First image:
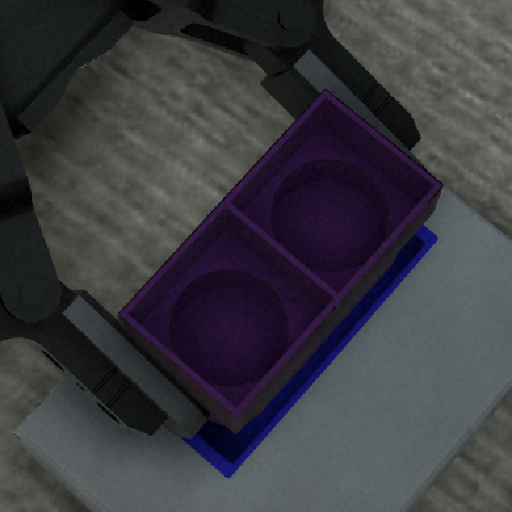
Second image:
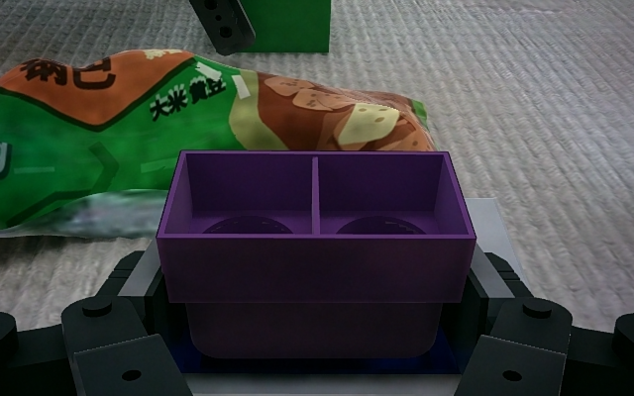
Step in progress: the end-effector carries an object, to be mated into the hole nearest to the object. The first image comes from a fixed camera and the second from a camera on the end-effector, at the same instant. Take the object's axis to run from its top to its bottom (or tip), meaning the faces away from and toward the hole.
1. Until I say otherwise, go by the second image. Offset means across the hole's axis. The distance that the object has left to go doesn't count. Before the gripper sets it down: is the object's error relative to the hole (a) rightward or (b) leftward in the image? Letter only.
b
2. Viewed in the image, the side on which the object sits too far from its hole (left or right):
Left
